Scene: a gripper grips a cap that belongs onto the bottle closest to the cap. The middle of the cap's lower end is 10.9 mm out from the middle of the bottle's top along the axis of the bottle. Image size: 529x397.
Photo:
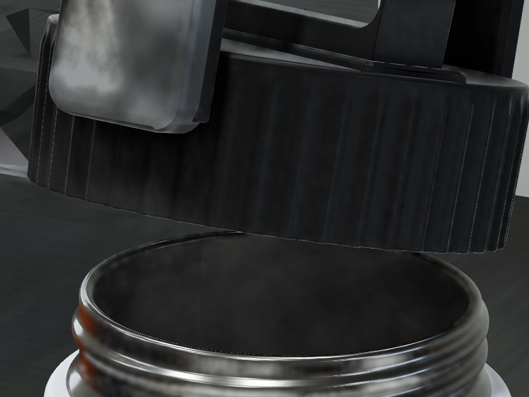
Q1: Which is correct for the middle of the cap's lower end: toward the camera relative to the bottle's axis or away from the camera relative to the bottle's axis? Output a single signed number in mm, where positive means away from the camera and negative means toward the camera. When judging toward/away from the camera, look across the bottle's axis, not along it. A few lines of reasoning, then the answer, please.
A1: Bottom at (266, 211), bottle at (280, 288)
Gap along the axis ≈ 10.9 mm
Pushed straight on, it lands at (264, 284)
Its miss has a component of 3.5 px away from the camera
Scale that way ≈ 2.29 px/mm
Offset = 3.5 / 2.29 = 1.5 mm
So: 1.5
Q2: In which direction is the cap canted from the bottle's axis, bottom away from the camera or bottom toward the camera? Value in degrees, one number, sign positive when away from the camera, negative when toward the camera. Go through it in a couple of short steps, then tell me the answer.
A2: If it were straight, the cap would be seen about 72° from end-on
It's seen about 84° from end-on
Its back end leans 84 - 72 = 12° away from the camera, so its bottom points toward the camera
So: -12
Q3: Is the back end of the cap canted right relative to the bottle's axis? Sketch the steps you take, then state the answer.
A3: Bottom at (266, 211)
20 mm back along its center line: (287, 71)
If it were straight, that would be at (269, 74)
The difference has a component of 17.7 px right
At about 7.14 px/mm, that's 17.7 / 7.14 = 2.5 mm
Its back end leans asin(2.5 / 20) = 7° that way, so its bottom points left
So: yes
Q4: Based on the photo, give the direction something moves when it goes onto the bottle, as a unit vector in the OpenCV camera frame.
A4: [-0.02, 0.94, 0.33]
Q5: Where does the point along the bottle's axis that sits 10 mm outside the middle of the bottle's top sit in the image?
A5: (282, 221)
